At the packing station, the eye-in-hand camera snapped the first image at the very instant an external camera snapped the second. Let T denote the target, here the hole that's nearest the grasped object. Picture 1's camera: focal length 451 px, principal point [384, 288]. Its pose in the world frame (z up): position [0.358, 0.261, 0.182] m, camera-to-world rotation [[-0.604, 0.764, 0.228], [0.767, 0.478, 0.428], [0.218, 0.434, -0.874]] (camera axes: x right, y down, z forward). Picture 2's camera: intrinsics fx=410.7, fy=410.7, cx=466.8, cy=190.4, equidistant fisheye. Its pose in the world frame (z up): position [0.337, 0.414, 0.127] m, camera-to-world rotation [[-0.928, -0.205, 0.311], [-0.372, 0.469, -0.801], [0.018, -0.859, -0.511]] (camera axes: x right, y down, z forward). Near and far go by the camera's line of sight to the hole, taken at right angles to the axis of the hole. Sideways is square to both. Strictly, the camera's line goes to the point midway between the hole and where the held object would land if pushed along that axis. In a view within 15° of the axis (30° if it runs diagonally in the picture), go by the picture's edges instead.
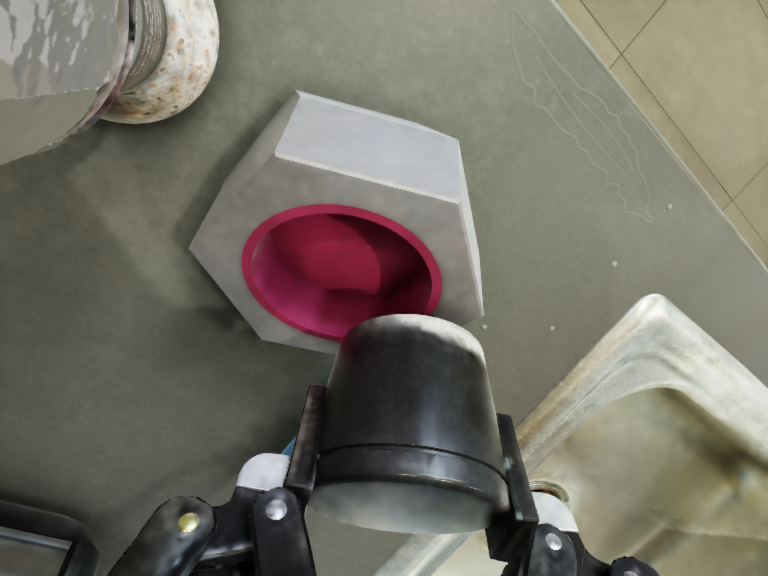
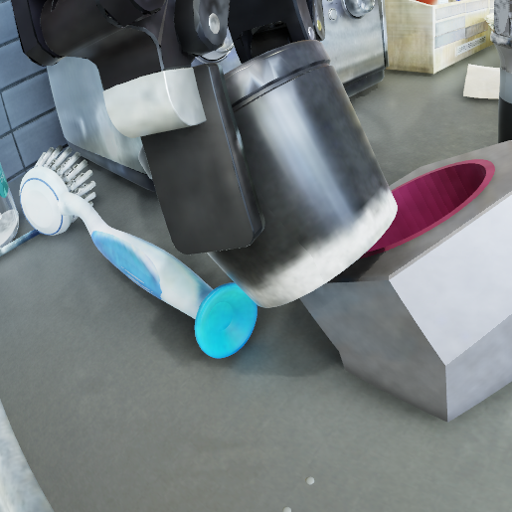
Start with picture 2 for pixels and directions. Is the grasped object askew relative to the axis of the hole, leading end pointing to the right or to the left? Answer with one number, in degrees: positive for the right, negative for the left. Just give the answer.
3

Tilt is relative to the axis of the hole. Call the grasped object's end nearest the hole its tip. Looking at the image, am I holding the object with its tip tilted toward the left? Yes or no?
No

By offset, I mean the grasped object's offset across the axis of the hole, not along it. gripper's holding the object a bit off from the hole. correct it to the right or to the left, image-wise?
to the right

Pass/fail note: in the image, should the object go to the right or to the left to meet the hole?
To the right

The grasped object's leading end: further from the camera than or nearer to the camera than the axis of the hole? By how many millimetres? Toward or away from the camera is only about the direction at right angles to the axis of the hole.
19.8 mm nearer
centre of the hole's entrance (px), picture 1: [341, 284]
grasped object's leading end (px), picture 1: [410, 353]
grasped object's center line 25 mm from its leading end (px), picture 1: [406, 421]
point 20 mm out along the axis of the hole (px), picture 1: [331, 335]
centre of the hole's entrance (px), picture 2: [408, 204]
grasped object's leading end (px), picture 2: [325, 252]
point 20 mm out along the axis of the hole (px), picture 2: [381, 153]
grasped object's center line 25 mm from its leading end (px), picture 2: [276, 178]
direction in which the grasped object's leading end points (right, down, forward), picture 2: [0.46, 0.83, 0.30]
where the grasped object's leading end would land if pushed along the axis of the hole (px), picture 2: [335, 269]
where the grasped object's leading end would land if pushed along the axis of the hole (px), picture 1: [411, 339]

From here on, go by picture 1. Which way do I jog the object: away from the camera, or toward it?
toward

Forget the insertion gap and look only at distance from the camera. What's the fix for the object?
Move it toward the camera.

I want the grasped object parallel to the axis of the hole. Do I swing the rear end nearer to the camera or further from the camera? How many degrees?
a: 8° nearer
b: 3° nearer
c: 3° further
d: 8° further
b

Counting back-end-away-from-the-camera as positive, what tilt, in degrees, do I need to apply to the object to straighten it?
-3 degrees
